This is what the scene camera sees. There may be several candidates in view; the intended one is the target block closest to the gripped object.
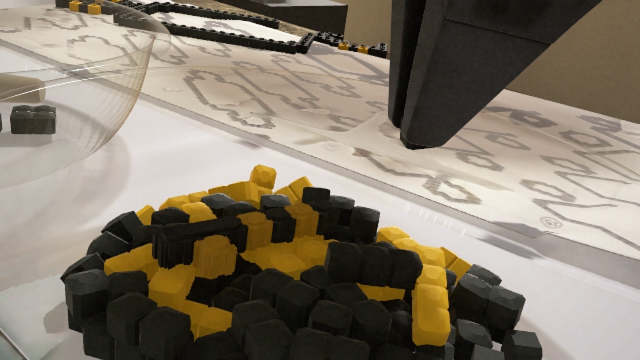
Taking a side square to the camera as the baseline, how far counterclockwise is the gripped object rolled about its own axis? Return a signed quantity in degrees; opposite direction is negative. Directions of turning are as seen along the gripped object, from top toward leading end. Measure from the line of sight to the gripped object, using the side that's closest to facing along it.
20

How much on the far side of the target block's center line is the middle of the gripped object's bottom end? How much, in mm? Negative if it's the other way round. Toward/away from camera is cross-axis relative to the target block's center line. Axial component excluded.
2.9

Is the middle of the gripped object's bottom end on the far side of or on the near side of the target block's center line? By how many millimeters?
far side, 2.9 mm

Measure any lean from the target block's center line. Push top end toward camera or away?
away

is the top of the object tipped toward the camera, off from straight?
yes

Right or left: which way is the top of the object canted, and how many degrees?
Left, 8 degrees
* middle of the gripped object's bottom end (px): (418, 142)
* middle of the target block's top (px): (409, 242)
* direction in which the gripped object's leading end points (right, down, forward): [0.03, 0.87, 0.48]
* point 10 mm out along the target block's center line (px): (416, 210)

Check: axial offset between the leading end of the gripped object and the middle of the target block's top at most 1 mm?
no
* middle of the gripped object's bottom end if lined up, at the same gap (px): (430, 148)
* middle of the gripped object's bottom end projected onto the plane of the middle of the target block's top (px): (398, 234)
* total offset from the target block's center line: 4.4 mm
